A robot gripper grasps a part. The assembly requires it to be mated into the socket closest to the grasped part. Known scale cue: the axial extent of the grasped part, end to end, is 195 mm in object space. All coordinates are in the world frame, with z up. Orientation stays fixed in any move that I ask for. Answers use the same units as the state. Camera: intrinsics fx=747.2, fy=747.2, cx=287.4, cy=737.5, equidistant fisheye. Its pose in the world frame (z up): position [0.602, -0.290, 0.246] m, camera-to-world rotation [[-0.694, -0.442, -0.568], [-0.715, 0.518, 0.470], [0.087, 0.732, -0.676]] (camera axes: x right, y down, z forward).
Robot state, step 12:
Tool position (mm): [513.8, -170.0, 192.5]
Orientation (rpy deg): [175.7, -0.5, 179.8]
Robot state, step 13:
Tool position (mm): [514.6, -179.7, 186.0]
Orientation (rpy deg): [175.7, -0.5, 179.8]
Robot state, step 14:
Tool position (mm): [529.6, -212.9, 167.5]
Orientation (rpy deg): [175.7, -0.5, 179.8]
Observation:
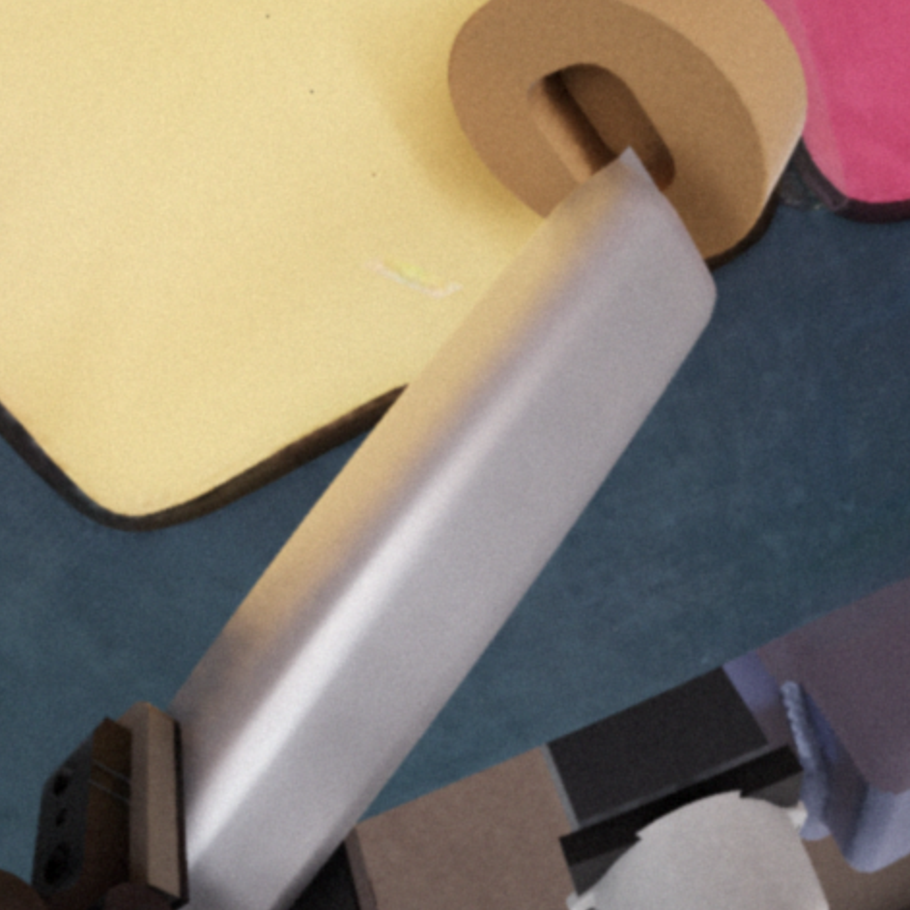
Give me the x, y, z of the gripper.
[529.6, -212.9, 167.5]
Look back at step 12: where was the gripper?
[513.8, -170.0, 192.5]
